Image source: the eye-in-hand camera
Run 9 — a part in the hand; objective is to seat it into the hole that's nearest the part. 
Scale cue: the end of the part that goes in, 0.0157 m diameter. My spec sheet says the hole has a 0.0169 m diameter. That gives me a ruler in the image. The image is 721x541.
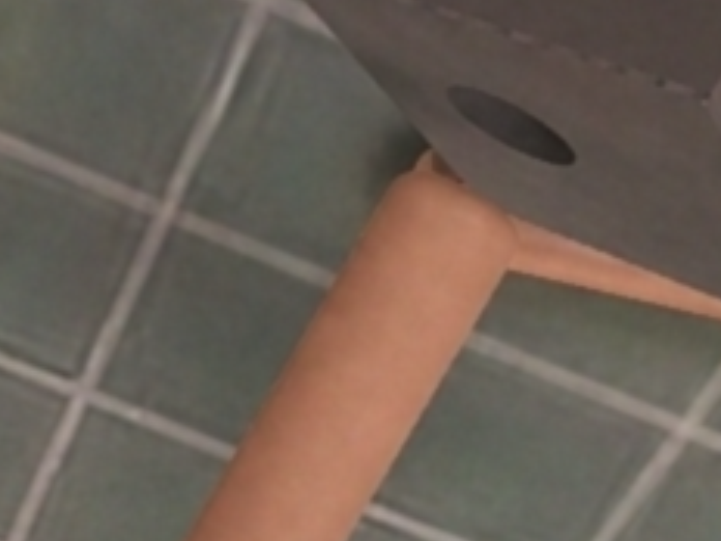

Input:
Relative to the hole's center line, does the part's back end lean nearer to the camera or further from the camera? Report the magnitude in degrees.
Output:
5 deg further
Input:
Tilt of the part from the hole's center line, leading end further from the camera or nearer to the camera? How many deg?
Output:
5 deg nearer
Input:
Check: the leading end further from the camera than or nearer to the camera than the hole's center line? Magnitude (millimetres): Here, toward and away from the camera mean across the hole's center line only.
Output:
7 mm nearer
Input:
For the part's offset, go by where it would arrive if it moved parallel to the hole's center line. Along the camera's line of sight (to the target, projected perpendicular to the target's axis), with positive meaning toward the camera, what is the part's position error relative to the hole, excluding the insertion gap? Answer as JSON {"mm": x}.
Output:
{"mm": 7}
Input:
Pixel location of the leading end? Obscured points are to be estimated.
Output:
(467, 194)
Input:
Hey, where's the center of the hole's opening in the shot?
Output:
(510, 126)
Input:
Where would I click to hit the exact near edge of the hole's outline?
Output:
(520, 108)
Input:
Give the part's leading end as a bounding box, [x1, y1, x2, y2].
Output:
[410, 160, 525, 227]
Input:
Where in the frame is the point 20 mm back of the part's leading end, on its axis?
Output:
(375, 352)
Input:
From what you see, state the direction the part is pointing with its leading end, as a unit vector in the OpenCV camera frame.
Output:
[0.49, -0.86, -0.11]
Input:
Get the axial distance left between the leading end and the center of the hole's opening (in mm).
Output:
11
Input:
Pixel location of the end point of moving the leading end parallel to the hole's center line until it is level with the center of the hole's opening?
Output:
(517, 110)
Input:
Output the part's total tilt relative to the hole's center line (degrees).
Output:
5
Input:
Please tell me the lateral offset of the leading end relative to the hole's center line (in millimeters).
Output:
7
